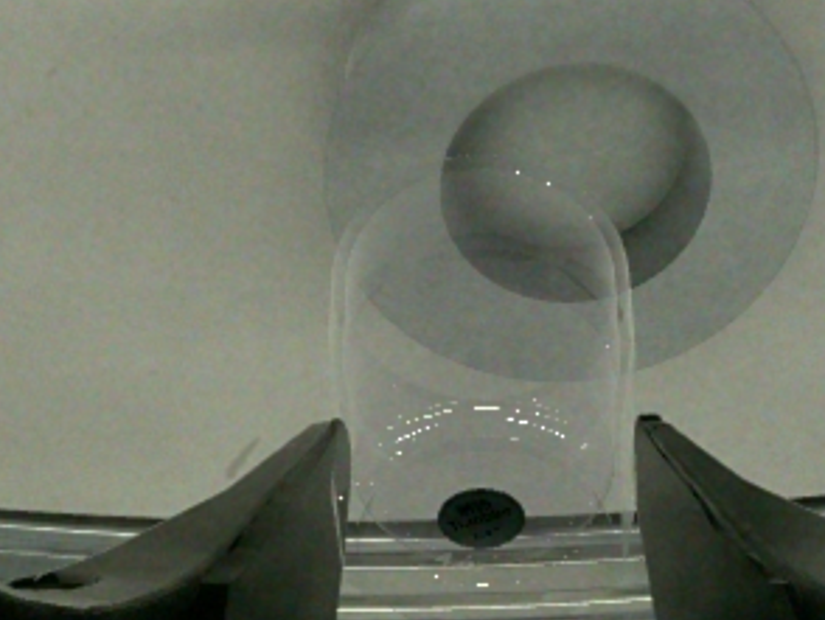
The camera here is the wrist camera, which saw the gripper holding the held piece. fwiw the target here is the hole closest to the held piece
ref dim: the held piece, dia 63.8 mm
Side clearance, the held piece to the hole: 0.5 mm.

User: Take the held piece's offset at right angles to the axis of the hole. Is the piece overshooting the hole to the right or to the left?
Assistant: left
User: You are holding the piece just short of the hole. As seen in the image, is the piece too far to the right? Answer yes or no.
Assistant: No
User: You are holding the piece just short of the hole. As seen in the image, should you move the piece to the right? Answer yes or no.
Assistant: Yes
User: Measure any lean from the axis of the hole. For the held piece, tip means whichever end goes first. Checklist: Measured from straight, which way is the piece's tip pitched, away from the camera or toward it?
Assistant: The tip is pitched 4° away from the camera.
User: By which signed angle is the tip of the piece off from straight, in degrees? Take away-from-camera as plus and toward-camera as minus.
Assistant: +4°
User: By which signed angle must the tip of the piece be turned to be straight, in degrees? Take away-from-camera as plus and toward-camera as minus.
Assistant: -4°
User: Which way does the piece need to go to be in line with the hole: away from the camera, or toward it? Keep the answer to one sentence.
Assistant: It needs to go toward the camera.
